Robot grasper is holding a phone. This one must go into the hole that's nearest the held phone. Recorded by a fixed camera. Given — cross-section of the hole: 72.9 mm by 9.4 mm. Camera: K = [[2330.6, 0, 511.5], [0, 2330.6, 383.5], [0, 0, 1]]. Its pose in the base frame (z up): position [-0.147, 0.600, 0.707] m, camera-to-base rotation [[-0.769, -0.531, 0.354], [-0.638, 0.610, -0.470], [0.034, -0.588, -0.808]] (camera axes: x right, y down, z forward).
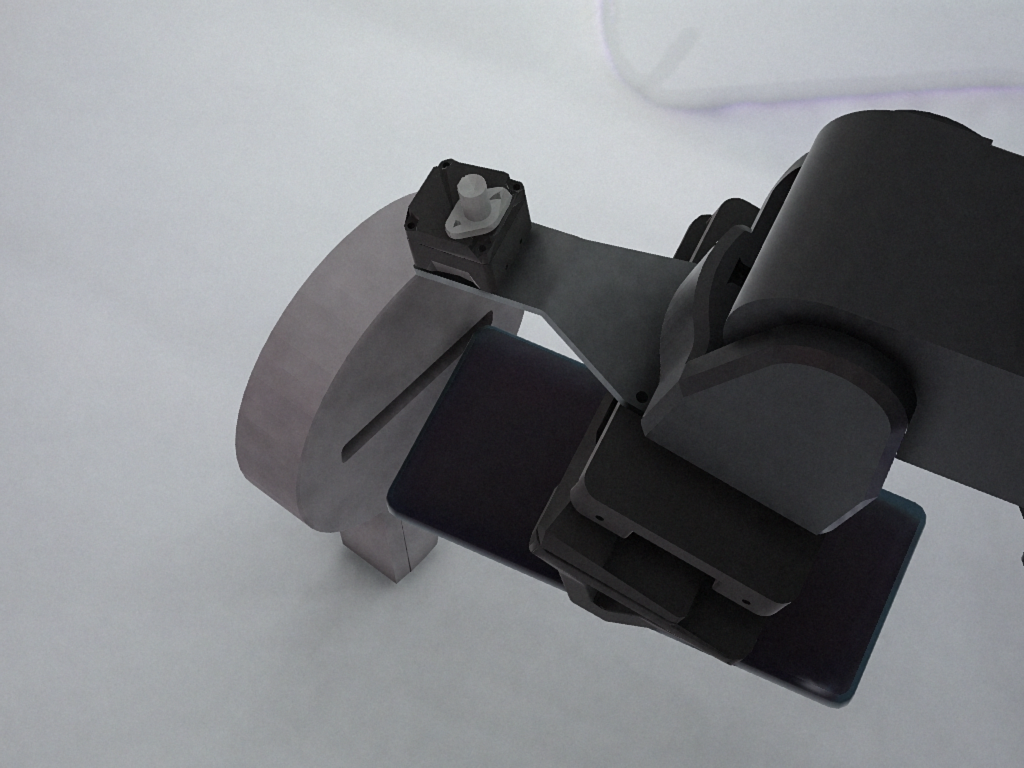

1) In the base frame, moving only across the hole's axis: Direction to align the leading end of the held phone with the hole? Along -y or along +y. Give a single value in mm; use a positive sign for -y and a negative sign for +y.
5.8
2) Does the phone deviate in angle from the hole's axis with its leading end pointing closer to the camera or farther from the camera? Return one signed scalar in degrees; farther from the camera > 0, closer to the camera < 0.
-10
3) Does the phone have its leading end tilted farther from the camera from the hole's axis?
No
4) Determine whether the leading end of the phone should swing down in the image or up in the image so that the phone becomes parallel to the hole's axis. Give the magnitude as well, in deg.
Up, 12°
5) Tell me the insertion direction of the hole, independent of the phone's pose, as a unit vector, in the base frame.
[1.00, 0.00, 0.00]
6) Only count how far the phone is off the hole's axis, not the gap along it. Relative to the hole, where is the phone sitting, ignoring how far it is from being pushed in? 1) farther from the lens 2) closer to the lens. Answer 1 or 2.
2
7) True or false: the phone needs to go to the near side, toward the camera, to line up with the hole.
False
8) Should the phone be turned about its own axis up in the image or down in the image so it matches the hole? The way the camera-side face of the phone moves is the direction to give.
Up
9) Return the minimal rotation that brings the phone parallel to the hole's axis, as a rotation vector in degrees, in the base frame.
[0, 3, -15]
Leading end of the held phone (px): (431, 413)
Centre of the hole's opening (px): (418, 385)
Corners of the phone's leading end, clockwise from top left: (477, 322), (477, 335), (383, 507), (382, 496)
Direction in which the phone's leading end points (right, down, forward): [-0.91, -0.38, 0.18]
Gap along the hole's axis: 10.2 mm
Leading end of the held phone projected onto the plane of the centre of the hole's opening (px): (406, 396)
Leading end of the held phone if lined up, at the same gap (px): (443, 402)
